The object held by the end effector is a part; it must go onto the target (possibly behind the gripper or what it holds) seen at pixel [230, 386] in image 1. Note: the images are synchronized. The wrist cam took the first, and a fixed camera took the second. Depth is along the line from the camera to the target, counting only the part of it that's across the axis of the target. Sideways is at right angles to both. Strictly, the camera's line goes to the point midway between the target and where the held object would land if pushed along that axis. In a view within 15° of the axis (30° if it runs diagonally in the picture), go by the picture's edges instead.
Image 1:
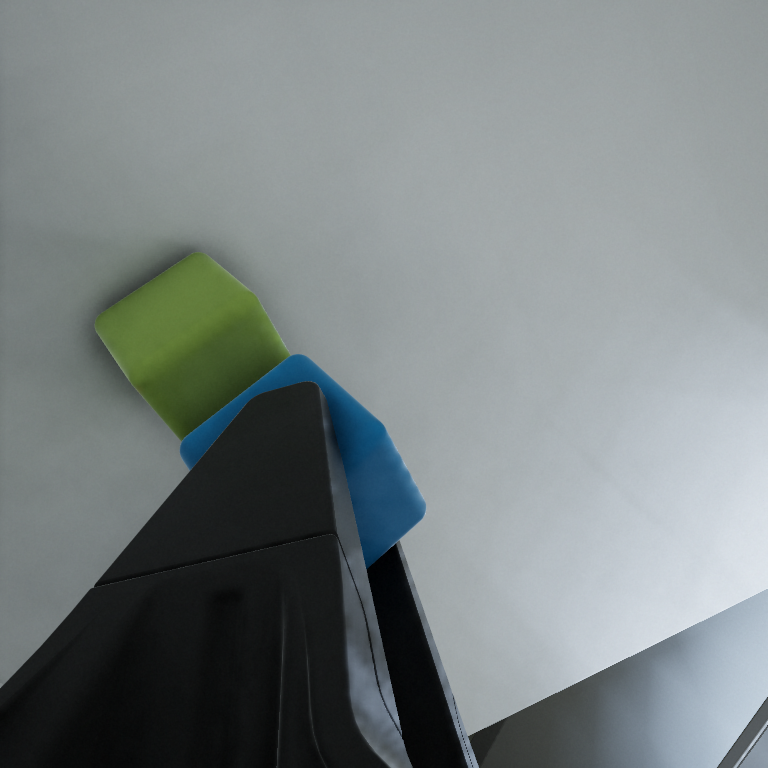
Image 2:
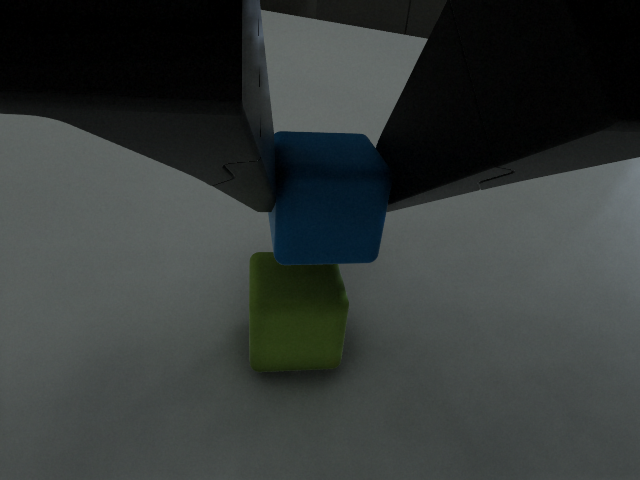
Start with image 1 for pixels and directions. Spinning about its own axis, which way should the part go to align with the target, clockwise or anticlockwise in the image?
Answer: It should go clockwise.
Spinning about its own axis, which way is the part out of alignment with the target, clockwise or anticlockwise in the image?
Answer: It's out anticlockwise.
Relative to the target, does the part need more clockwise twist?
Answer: Yes.
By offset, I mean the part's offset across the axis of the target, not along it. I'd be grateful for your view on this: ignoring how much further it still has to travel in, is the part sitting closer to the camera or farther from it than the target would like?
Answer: farther
